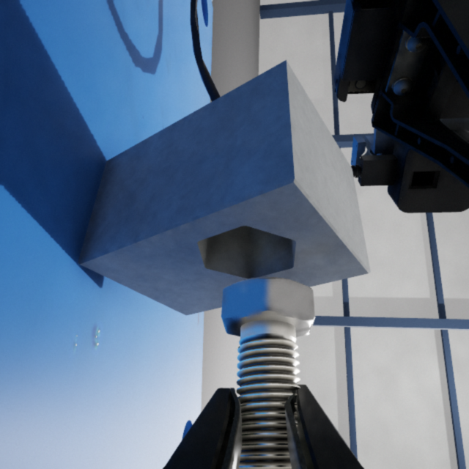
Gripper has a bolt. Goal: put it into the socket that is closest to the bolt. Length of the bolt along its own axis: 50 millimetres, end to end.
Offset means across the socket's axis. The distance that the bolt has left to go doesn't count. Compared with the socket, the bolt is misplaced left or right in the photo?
Right

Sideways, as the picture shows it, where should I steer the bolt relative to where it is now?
Further left

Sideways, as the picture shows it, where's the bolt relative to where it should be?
Too far right

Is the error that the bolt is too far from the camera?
Yes
